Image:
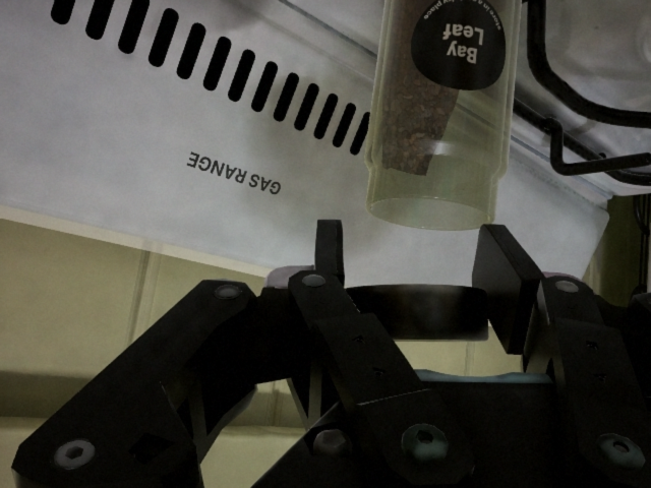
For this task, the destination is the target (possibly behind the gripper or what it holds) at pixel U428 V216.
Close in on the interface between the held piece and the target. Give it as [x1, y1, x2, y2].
[280, 100, 570, 390]
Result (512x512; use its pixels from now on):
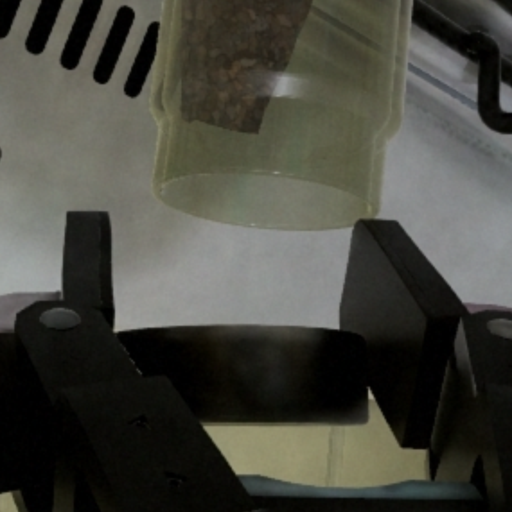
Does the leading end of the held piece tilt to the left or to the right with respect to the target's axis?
Left
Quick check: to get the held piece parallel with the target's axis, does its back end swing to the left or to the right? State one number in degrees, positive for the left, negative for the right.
+7.4
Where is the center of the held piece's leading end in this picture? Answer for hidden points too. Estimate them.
(228, 338)
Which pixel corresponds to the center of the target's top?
(263, 205)
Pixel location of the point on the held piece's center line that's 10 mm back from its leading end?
(229, 399)
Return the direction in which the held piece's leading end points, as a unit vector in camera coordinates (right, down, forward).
[0.01, -0.98, 0.18]
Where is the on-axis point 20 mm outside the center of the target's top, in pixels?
(250, 322)
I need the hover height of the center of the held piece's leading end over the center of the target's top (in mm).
23.1 mm
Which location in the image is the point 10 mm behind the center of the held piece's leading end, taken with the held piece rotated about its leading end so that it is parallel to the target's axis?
(221, 398)
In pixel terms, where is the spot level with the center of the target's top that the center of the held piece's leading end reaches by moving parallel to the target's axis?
(244, 203)
